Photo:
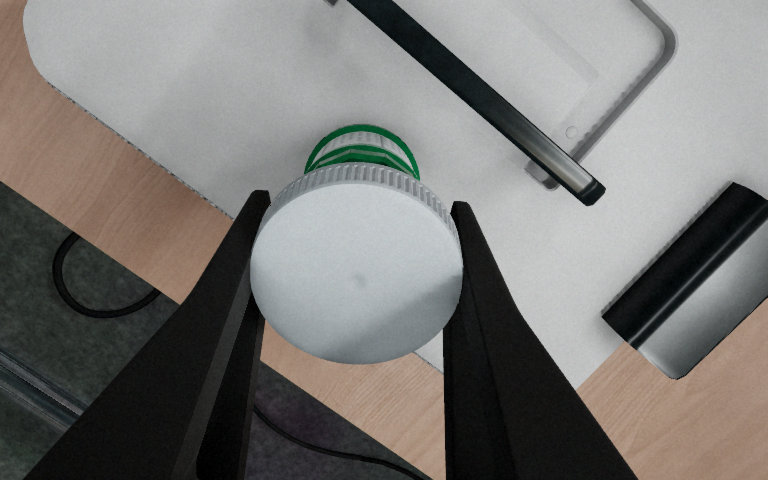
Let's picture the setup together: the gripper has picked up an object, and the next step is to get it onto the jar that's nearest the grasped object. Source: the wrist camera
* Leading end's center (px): [358, 257]
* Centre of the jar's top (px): [360, 219]
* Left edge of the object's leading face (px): [256, 256]
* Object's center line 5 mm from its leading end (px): [357, 270]
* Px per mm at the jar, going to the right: 3.8
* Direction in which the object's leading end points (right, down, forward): [0.01, -0.48, 0.88]
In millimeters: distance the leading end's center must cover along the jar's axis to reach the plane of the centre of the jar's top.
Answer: Can't tell exactly when looking along the axis: roughly 29 to 46 mm. A side view would settle it.
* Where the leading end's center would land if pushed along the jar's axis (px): [360, 211]
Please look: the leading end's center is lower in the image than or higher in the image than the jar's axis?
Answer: Higher
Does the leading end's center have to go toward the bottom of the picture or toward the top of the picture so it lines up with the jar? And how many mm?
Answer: 2.3 mm down
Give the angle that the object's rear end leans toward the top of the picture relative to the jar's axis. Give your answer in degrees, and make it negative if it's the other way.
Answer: -11.7
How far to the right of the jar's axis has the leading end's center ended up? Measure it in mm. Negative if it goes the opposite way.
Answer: 0.2
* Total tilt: 11.9°
